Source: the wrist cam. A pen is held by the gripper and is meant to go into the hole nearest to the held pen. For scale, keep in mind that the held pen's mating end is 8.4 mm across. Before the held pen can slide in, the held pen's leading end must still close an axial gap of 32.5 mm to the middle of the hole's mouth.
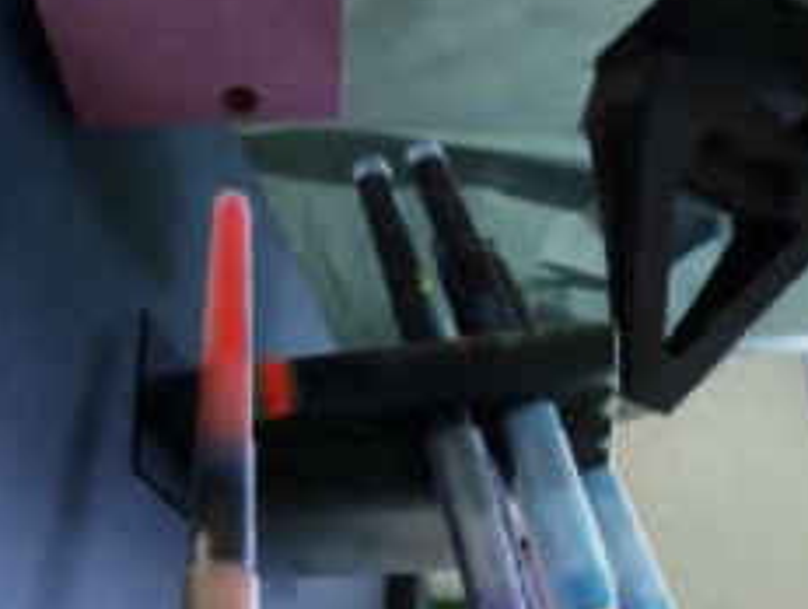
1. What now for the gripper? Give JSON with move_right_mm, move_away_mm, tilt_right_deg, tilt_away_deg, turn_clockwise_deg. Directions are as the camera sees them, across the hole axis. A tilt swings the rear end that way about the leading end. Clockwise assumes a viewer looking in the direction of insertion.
{"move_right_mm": 0.3, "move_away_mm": 1.8, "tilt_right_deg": -1, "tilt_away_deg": 14, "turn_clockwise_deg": 0}
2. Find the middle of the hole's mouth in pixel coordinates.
(239, 100)
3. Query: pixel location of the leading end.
(231, 199)
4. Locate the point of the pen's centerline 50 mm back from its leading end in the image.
(225, 374)
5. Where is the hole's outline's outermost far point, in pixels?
(238, 113)
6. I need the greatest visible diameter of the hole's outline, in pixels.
39 px
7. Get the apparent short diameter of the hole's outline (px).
26 px
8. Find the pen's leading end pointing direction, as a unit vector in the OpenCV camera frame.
[0.01, -0.76, 0.65]
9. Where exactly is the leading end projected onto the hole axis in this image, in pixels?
(232, 204)
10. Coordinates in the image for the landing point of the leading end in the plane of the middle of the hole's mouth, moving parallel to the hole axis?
(239, 94)
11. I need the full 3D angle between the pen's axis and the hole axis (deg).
14 degrees
